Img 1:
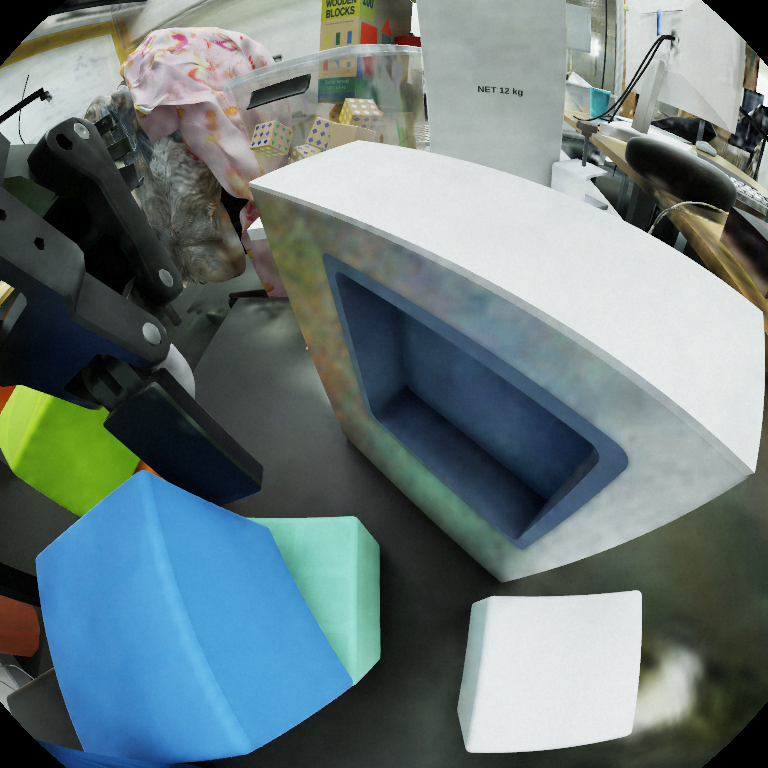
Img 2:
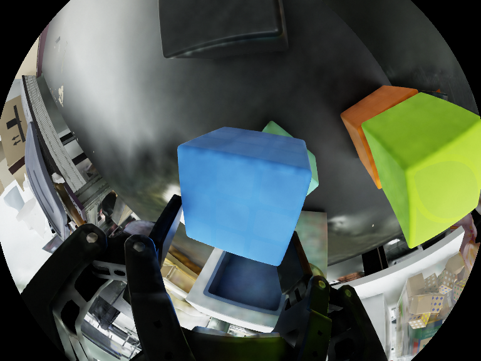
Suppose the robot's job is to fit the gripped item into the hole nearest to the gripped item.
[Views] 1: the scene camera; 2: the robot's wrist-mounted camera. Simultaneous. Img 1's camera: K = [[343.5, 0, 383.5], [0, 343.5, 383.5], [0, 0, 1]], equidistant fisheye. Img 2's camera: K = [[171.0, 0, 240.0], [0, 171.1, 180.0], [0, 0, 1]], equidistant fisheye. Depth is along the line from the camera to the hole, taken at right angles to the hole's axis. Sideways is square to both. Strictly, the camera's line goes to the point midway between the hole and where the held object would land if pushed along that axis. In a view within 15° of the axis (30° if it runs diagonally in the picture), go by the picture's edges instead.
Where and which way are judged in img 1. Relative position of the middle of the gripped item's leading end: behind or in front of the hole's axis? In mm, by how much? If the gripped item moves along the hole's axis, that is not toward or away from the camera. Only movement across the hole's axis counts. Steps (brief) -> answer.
Img 1: leading end at (259, 603), hole at (441, 428)
Img 2: leading end at (243, 223), hole at (250, 273)
Let g be the gap along the axis, d the offset away from img 1's camera, and s the offset downward in img 1
s ≈ 3.5 mm
In img 1 it looks 57.6 mm out along the axis: 0.93 g + 0.38 d - 0.01 s = 57.6
In img 2 it looks 2.3 mm across the axis (right is positive): 0.71 d - 0.7 s = 2.3
Solving: g = 59.2 mm, d = 6.7 mm
Final answer: Behind, 6.7 mm

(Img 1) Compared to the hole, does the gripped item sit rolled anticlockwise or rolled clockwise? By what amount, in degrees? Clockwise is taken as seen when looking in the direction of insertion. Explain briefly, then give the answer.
Across its leading end, its midline runs from (218, 501) to (321, 712)
Matched to the hole, that would run from (217, 500) to (322, 712)
So it's rolled about 1° anticlockwise
Final answer: Anticlockwise, 1°

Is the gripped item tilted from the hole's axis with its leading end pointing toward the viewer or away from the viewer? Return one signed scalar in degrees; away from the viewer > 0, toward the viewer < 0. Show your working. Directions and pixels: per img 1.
Leading end at (259, 603)
50 mm back along its center line: (138, 656)
If it were straight, that would be at (136, 687)
The difference has a component of 17.9 px away from the viewer
At about 2.02 px/mm, that's 17.9 / 2.02 = 8.9 mm
Its back end leans asin(8.9 / 50) = 10° that way, so its leading end points toward the viewer
Final answer: -10

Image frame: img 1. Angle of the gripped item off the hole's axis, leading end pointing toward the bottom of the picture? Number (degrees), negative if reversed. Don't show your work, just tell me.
+8
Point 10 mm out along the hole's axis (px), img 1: (411, 456)
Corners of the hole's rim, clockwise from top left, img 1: (333, 268), (613, 460), (514, 540), (369, 413)
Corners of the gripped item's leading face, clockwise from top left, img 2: (220, 194), (289, 211), (278, 268), (184, 236)
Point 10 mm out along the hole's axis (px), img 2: (249, 268)
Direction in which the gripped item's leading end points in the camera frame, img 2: [-0.08, 0.88, 0.47]
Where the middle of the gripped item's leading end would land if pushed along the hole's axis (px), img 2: (251, 266)
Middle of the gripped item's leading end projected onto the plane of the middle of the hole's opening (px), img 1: (444, 445)

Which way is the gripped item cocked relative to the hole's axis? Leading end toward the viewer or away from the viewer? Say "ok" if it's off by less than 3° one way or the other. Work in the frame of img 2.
ok
